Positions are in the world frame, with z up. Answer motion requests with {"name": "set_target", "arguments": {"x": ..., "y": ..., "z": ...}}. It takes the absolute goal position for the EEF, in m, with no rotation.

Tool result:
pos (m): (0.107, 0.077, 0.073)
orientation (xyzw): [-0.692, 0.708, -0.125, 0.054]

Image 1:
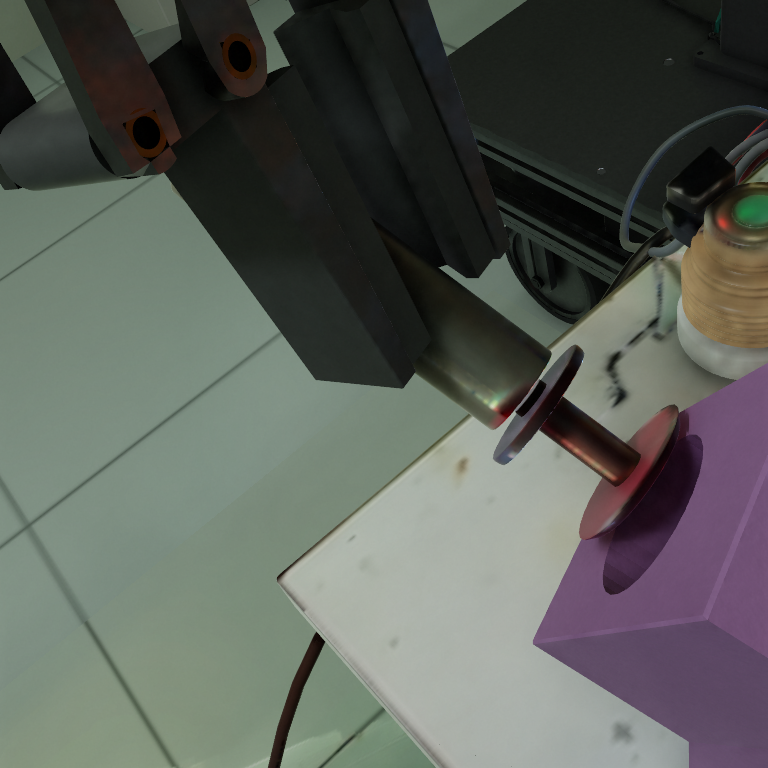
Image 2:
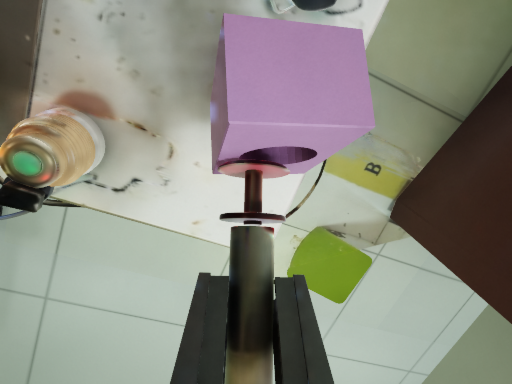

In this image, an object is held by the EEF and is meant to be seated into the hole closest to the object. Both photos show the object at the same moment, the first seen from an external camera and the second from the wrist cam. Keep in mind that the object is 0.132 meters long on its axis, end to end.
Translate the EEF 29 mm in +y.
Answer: {"name": "set_target", "arguments": {"x": 0.107, "y": 0.106, "z": 0.073}}
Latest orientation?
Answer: [-0.692, 0.708, -0.125, 0.054]
